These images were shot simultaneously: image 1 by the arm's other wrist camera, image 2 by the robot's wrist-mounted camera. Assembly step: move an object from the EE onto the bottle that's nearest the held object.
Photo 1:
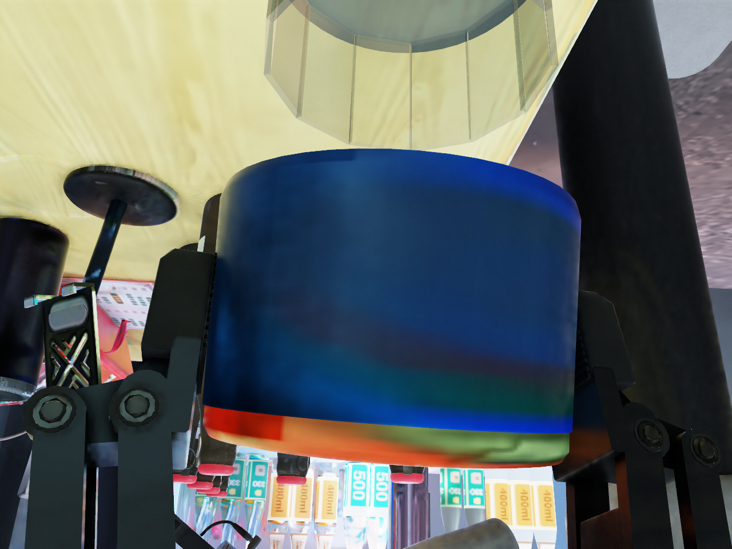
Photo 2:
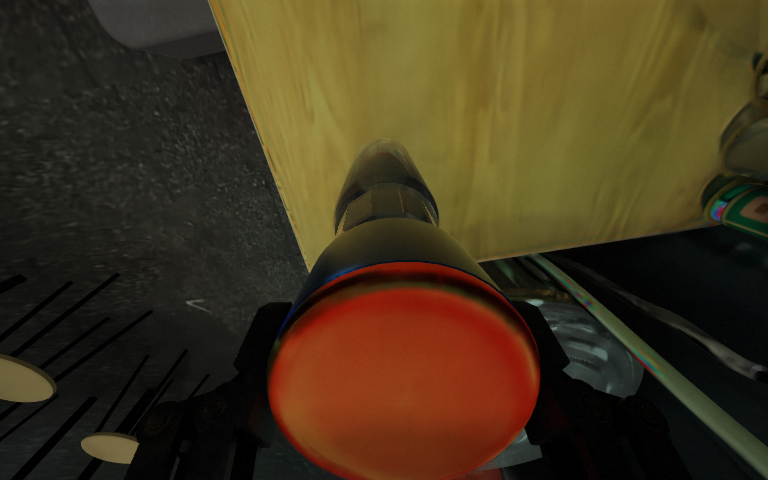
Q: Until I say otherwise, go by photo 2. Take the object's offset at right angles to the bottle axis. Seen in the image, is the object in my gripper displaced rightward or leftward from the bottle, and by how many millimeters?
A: Rightward, 0.8 mm
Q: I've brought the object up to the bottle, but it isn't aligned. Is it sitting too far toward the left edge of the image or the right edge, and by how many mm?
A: The right edge, 0.8 mm
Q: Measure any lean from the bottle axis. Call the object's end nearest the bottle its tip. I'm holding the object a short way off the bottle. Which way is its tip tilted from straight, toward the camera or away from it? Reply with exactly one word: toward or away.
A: away
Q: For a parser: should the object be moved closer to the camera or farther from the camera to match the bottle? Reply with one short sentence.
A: It should be moved farther from the camera.
